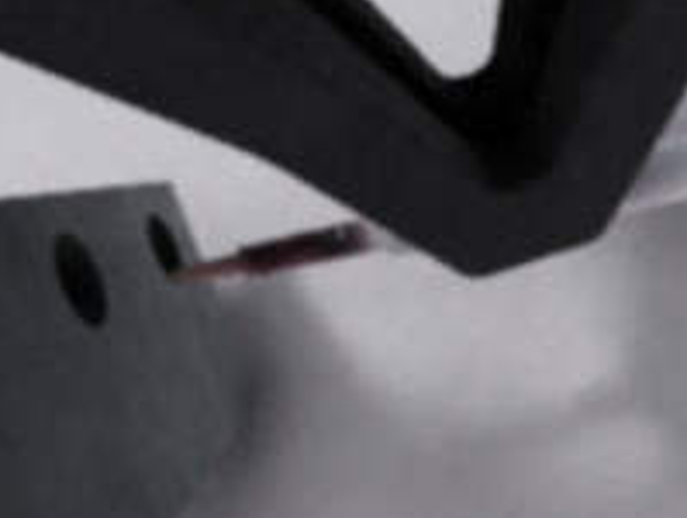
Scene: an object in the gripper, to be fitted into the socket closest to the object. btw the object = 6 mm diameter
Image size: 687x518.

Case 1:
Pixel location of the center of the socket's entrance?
(81, 279)
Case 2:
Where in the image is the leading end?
(169, 278)
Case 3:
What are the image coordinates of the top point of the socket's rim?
(62, 231)
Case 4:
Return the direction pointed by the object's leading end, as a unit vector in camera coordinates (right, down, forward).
[-0.97, 0.21, 0.09]
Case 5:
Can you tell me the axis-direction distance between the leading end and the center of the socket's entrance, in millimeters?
7.1 mm
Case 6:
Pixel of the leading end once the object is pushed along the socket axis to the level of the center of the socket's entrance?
(111, 301)
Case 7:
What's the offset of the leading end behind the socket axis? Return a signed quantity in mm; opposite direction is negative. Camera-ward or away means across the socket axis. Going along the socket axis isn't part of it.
+5.3
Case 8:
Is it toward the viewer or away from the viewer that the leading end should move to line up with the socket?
Toward
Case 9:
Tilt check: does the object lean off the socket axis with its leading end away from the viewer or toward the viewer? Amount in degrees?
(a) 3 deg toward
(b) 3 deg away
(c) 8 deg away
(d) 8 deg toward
d
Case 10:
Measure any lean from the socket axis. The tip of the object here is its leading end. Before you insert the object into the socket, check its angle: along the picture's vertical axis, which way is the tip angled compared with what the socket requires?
Up
